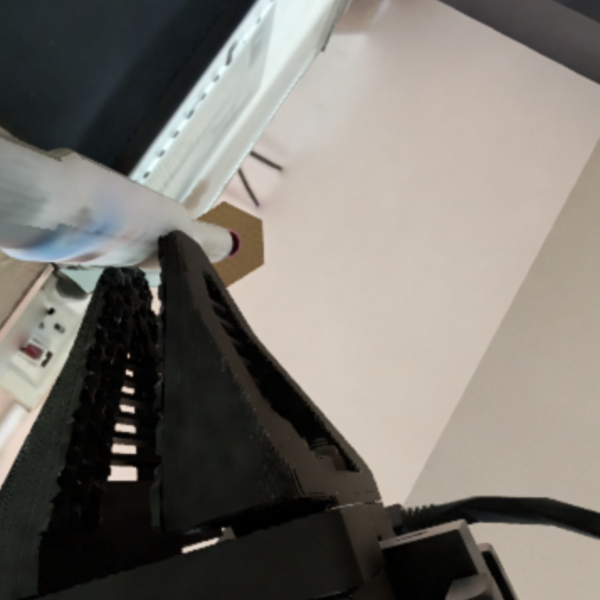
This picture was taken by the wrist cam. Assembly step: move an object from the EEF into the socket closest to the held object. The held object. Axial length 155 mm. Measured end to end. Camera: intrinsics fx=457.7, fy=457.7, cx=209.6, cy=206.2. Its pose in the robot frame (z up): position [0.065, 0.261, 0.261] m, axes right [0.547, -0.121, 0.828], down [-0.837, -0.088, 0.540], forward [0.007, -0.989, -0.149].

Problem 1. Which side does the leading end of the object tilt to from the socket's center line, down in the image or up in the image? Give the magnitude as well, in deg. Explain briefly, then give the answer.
Leading end at (213, 244)
50 mm back along its center line: (159, 230)
If it were straight, that would be at (195, 243)
The difference has a component of 13.2 px up in the image
At about 3.15 px/mm, that's 13.2 / 3.15 = 4.2 mm
Its tail end leans asin(4.2 / 50) = 5° that way, so its leading end points down in the image
Answer: down, 5°
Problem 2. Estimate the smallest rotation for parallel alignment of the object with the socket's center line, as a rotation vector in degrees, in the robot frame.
[14, 0, -4]
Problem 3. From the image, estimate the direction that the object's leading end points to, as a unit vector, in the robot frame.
[0.06, -0.97, 0.25]
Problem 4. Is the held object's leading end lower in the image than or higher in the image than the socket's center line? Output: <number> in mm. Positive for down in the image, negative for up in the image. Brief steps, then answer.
Leading end at (213, 244), socket at (225, 243)
Gap along the axis ≈ 139.3 mm
Pushed straight in, it lands at (235, 245)
Its miss has a component of 1.7 px down in the image
Scale that way ≈ 1.39 px/mm
Offset = 1.7 / 1.39 = 1.2 mm
Answer: +1.2
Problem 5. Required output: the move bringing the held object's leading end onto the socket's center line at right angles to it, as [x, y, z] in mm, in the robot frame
[-2.9, 0.0, -6.6]
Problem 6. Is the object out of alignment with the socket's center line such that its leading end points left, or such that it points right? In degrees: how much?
right, 14°
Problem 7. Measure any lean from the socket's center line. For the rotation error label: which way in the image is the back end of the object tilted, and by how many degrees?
Left, 14°
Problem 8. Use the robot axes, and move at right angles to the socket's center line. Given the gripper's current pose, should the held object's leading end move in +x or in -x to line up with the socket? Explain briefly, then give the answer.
Move right ≈ -7.2 mm, along [0.55, 0.00, 0.83]
Move down in the image ≈ -1.2 mm, along [-0.83, 0.00, 0.55]
x: -7.2 × 0.55 + -1.2 × -0.83 = -3.0 mm
Answer: -x
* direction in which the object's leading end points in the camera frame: [0.36, 0.17, 0.92]
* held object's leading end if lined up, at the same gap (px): (197, 241)
